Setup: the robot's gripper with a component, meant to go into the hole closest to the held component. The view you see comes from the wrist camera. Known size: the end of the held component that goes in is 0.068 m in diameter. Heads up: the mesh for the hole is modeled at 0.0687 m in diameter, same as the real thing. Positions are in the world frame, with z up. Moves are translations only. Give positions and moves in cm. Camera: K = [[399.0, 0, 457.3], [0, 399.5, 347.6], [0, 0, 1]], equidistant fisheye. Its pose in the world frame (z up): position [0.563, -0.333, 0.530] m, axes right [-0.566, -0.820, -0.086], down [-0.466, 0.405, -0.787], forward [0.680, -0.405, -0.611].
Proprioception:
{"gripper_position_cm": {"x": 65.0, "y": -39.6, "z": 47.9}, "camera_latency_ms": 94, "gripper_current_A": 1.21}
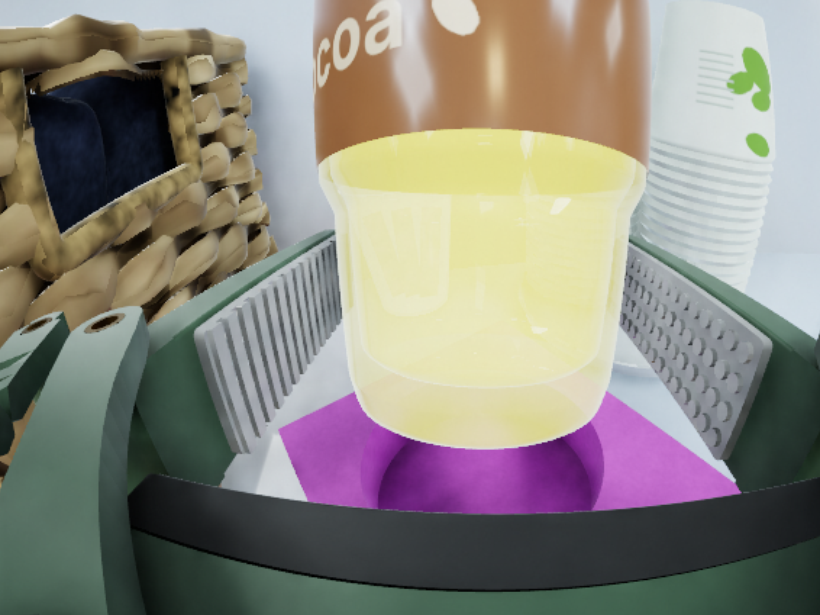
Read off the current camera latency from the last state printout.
94 ms
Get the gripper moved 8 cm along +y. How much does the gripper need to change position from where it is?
{"x": 0.0, "y": 8.0, "z": 0.0}
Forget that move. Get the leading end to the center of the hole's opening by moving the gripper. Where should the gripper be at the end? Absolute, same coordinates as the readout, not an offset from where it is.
{"x": 64.4, "y": -39.1, "z": 46.5}
